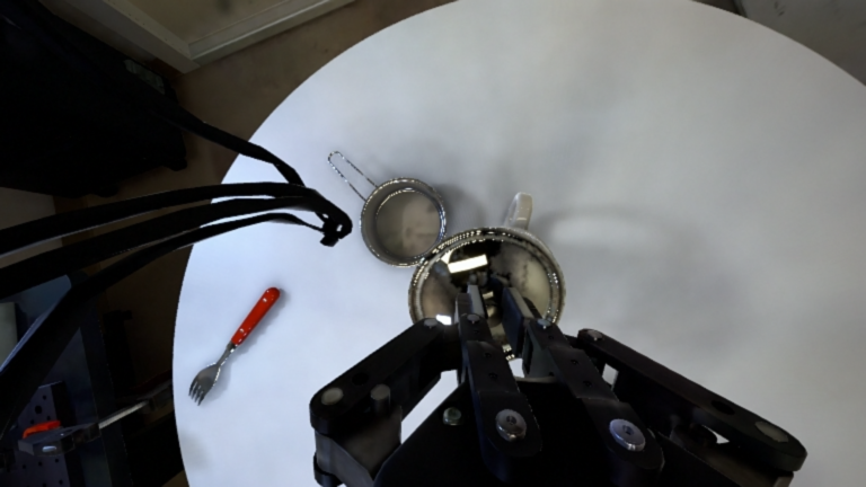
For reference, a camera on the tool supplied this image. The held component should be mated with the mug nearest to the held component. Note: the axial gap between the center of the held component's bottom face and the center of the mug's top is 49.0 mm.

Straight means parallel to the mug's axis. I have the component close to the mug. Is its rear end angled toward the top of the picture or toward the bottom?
Bottom
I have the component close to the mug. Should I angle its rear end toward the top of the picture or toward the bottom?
Top
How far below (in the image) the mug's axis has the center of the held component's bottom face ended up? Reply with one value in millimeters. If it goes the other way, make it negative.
10
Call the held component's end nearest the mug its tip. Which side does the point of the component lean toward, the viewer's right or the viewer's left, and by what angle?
The viewer's left, 6°
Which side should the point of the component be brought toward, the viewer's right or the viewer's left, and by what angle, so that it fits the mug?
The viewer's right, 6°
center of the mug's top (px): x=505, y=276
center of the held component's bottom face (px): x=484, y=300
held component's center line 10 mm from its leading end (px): x=487, y=308
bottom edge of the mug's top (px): x=505, y=328
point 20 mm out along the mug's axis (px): x=508, y=279
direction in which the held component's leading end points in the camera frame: [0.03, -0.32, 0.95]
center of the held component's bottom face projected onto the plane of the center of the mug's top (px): x=482, y=289
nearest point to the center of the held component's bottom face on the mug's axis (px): x=514, y=284
